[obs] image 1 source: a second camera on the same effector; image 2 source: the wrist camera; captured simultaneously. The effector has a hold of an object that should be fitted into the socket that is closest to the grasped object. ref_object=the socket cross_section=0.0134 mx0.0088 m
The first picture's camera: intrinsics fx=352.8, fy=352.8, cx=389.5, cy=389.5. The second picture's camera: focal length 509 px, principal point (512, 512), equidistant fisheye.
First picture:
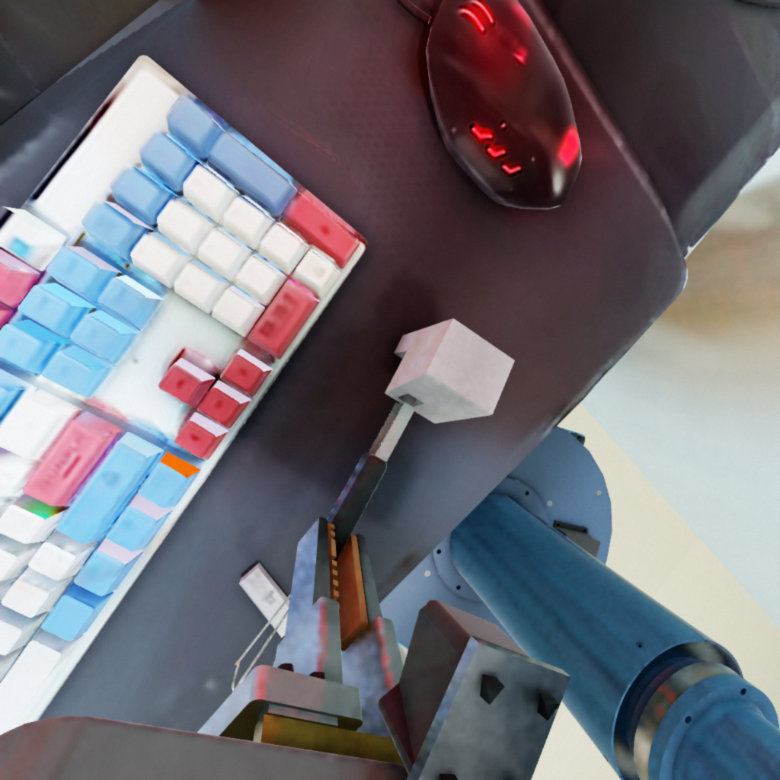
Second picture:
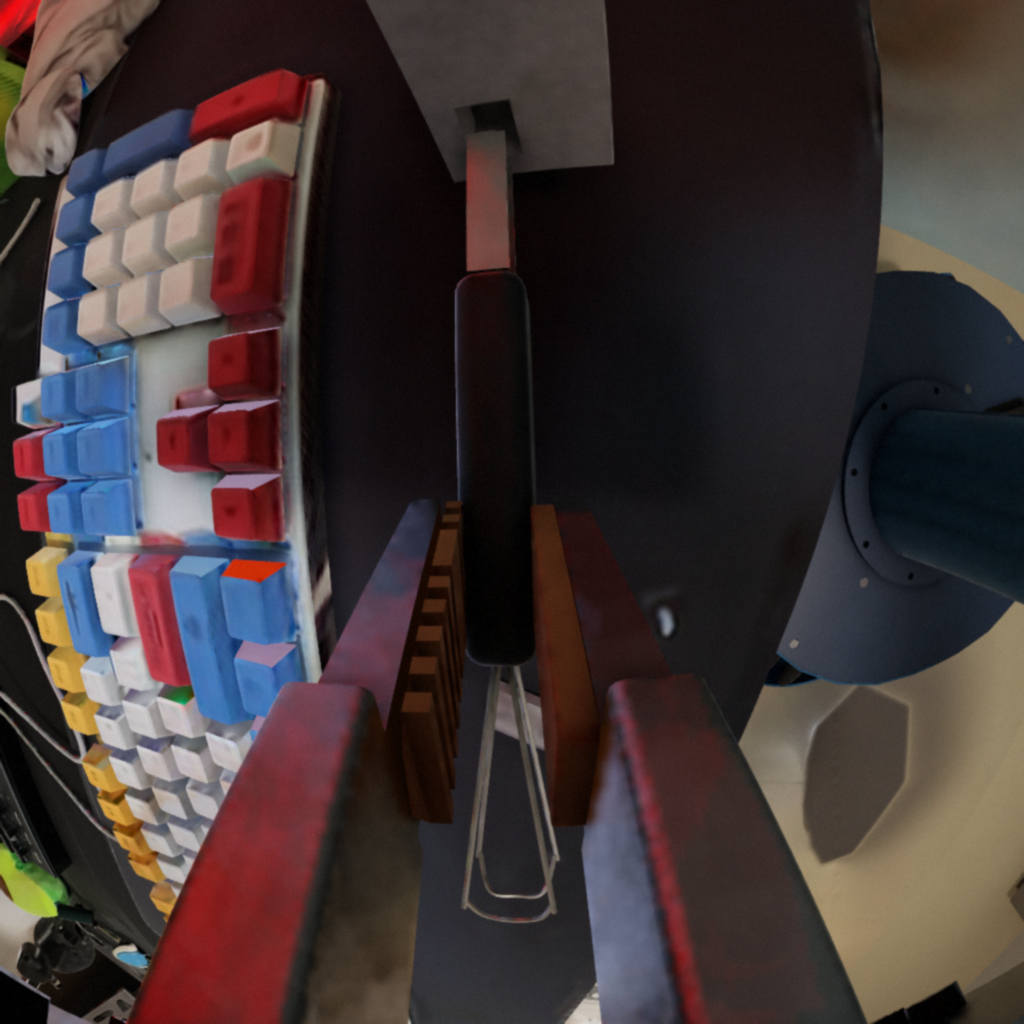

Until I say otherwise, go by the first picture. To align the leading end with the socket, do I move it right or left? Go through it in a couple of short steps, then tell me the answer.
Leading end at (405, 404), socket at (410, 400)
Gap along the axis ≈ 2.3 mm
Pushed straight in, it lands at (408, 400)
Its miss has a component of 2.2 px left
Scale that way ≈ 2.21 px/mm
Offset = 2.2 / 2.21 = 1.0 mm
=> Right

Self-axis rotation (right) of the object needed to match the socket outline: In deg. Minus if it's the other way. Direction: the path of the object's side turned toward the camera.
-4

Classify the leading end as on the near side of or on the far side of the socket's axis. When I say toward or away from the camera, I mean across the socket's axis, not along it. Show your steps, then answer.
The first picture: leading end at (405, 404), socket at (410, 400)
The second picture: leading end at (490, 149), socket at (490, 131)
Let g be the gap along the axis, d the offset away from the first picture's camera, and s the offset to the right in the first picture
s ≈ -1.0 mm
In the first picture it looks 2.8 mm out along the axis: 0.96 g + 0.29 d = 2.8
In the second picture it looks 0.1 mm across the axis (right is positive): 0.48 d + 0.88 s = 0.1
Solving: g = 2.3 mm, d = 2.0 mm
=> Far side

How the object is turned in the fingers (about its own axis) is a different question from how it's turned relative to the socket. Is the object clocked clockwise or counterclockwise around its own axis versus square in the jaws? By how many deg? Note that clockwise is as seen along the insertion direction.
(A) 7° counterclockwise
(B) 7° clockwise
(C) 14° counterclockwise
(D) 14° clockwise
A

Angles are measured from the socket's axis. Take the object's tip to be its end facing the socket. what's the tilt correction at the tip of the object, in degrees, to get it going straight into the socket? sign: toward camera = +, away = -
-6°
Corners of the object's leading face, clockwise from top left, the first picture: (396, 401), (404, 401), (415, 408), (406, 407)
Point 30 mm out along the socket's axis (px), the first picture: (380, 460)
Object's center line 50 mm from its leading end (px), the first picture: (350, 505)
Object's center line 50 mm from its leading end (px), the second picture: (497, 438)
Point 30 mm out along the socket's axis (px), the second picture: (489, 274)
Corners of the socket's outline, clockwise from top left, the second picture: (453, 108), (508, 99), (523, 153), (474, 160)
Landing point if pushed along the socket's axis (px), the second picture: (490, 140)
